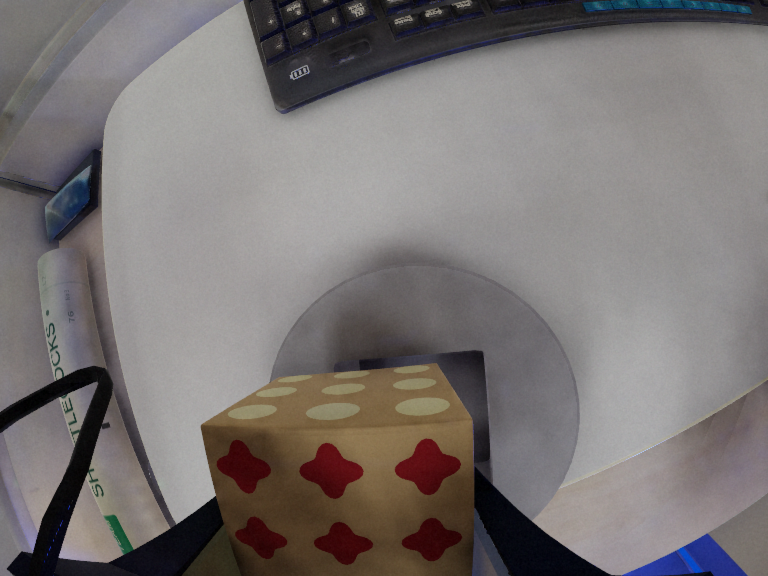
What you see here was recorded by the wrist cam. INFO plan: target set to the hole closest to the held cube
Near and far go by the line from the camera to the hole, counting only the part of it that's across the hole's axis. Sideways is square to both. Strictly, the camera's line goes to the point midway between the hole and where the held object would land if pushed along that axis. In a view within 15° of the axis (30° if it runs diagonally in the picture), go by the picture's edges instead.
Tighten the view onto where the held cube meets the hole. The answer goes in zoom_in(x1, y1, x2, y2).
zoom_in(160, 196, 540, 576)
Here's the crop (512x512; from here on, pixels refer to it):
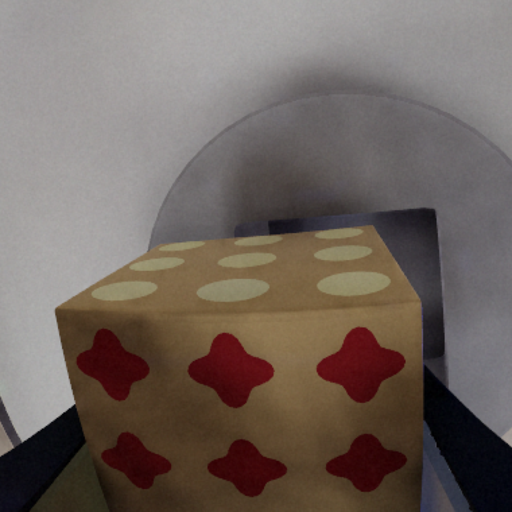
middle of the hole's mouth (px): (340, 317)
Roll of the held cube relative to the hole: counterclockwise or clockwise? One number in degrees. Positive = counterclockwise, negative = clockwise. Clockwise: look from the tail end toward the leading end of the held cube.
-1
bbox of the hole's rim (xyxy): [230, 203, 450, 404]
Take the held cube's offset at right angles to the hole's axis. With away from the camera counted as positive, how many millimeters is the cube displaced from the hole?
8.9 mm
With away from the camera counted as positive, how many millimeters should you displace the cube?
-8.9 mm
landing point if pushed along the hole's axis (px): (290, 317)
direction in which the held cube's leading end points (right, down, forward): [0.03, 0.03, 1.00]
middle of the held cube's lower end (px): (275, 335)
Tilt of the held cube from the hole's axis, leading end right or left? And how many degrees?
left, 12°
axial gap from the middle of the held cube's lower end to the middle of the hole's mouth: 15.4 mm
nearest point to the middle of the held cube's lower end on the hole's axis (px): (331, 335)
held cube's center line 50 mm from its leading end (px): (252, 444)
